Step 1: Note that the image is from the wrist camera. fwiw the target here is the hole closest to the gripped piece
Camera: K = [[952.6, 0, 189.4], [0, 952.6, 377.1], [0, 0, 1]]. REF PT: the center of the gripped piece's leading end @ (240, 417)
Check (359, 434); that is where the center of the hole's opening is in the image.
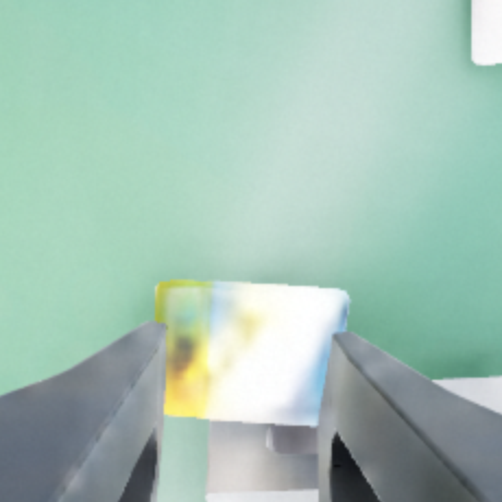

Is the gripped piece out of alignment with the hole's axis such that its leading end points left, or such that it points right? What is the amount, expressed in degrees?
10° left
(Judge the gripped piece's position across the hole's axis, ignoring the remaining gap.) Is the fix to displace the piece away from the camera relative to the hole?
No
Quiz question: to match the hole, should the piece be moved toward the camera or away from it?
Toward it
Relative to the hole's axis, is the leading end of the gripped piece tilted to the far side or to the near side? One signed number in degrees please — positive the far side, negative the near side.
-11
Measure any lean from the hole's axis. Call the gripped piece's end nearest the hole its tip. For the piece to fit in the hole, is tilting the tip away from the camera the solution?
Yes
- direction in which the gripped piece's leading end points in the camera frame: [-0.03, 0.75, 0.66]
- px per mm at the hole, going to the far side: 6.1
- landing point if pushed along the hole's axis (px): (243, 434)
